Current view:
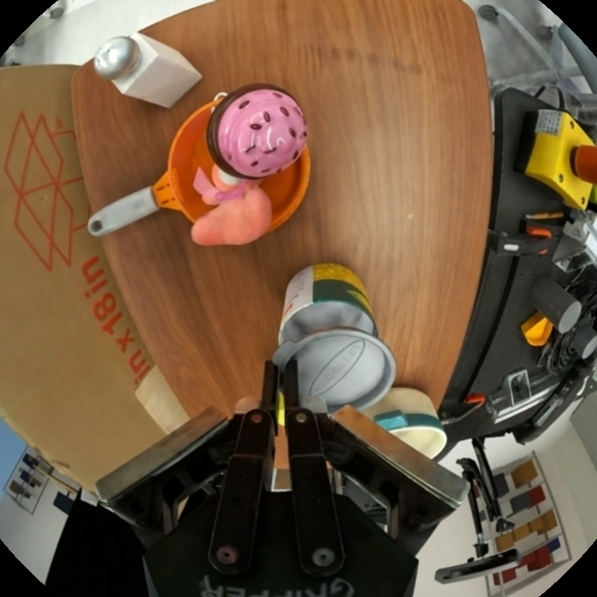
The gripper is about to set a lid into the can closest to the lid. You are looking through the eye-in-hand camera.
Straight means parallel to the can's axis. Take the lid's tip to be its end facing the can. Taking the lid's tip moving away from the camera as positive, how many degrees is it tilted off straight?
5.7°
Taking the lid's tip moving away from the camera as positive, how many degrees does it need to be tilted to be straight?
-5.7°
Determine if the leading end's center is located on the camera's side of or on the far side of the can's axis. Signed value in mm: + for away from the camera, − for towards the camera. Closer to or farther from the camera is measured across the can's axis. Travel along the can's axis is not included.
-0.1
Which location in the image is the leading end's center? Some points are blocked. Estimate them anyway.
(335, 369)
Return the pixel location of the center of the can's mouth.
(329, 342)
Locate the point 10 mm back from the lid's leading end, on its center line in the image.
(337, 381)
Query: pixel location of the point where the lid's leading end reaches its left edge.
(283, 373)
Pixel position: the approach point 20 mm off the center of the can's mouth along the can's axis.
(330, 364)
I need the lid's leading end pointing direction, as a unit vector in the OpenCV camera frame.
[0.04, -0.42, 0.91]
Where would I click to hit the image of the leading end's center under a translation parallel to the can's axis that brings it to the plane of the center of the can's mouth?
(333, 341)
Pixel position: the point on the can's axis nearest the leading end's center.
(331, 370)
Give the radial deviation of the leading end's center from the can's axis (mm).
2.7 mm
